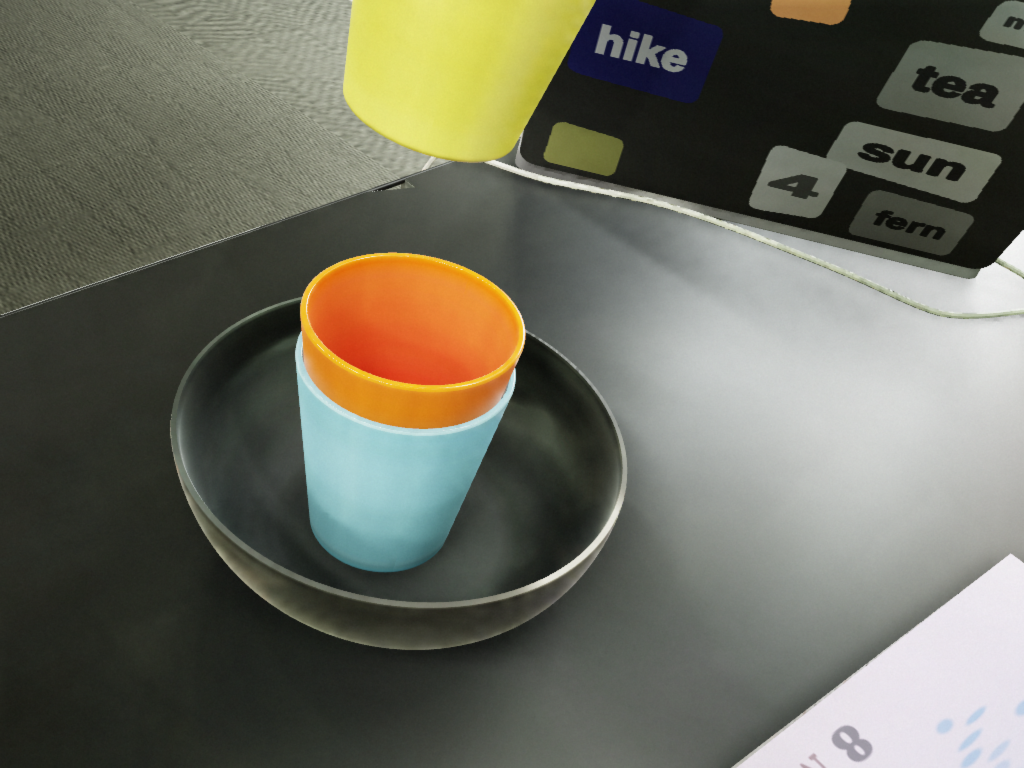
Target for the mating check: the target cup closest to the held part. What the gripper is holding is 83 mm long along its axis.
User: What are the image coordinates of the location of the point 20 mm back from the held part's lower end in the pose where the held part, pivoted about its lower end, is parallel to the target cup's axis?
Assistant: (439, 56)
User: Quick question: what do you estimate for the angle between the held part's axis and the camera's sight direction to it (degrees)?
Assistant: 66
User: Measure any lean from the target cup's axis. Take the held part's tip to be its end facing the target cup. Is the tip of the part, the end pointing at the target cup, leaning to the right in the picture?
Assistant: No
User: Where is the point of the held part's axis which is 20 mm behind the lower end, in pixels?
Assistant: (448, 58)
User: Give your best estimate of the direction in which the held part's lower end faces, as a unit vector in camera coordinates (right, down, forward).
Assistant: [-0.33, 0.76, 0.57]
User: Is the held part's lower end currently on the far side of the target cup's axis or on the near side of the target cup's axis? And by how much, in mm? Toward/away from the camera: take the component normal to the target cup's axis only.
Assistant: 4 mm to the far side
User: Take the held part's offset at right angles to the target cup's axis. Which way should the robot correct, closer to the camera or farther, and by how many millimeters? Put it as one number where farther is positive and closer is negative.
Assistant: -4 mm
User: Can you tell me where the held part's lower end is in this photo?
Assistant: (429, 117)
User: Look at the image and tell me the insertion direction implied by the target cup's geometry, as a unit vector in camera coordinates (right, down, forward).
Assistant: [-0.19, 0.76, 0.62]
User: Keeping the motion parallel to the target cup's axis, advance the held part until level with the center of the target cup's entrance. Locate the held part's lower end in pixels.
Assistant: (398, 305)
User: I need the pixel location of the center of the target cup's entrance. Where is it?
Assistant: (415, 316)
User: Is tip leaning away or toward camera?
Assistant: toward
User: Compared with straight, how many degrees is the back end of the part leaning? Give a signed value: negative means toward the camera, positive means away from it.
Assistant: +2°
